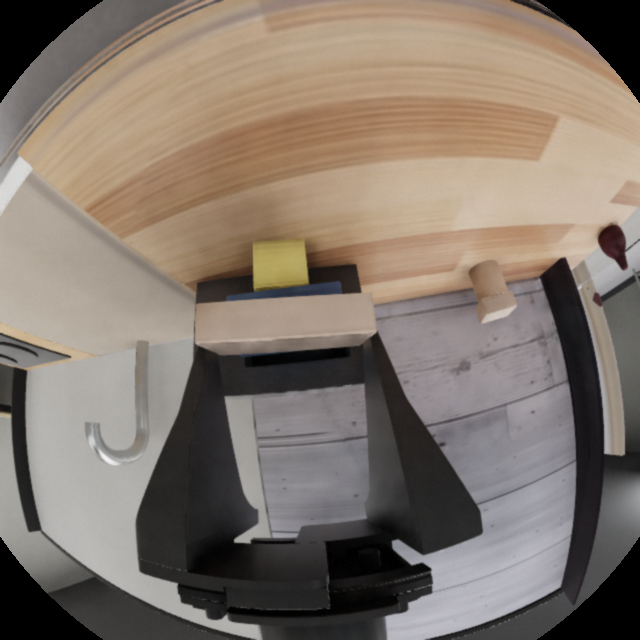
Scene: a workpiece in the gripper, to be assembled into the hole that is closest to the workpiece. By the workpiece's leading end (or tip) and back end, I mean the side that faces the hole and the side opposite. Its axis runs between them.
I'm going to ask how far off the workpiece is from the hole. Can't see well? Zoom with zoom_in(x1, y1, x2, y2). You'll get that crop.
zoom_in(160, 210, 400, 450)
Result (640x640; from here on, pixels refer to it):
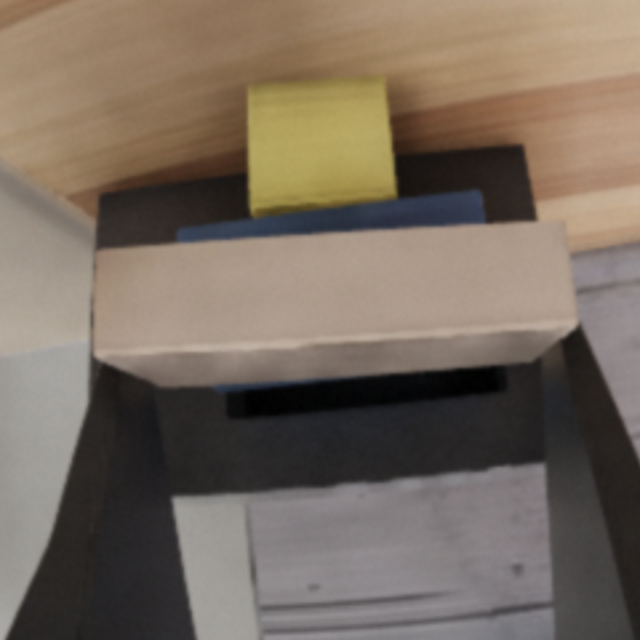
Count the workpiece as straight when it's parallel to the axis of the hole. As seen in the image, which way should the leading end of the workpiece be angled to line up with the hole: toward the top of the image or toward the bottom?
bottom
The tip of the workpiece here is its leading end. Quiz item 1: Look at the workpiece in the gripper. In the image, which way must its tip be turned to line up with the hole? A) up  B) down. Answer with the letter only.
B
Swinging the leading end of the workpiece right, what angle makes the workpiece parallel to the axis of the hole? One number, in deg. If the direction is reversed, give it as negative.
+3
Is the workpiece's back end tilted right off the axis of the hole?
Yes
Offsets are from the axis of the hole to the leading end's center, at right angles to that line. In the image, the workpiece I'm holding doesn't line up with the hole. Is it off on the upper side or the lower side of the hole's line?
lower
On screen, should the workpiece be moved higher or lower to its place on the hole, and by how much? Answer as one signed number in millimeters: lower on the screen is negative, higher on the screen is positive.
+3 mm
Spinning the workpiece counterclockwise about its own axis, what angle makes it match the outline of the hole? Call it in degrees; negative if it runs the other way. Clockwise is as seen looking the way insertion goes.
+1
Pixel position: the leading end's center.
[342, 333]
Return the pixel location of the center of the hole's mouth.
[363, 372]
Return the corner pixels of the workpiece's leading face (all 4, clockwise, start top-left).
[159, 302], [524, 278], [534, 364], [159, 388]
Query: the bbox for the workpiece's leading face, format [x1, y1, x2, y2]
[159, 278, 534, 388]
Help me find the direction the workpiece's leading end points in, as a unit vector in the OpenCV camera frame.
[-0.06, 0.25, 0.97]
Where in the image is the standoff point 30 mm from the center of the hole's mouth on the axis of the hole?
[347, 333]
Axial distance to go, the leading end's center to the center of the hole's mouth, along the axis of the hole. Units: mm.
Can't tell exactly from nearly end-on: about 35 to 51 mm. A side view would settle it.
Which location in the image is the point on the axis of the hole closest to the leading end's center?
[339, 313]
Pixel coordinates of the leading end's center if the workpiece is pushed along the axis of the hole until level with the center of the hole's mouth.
[364, 387]
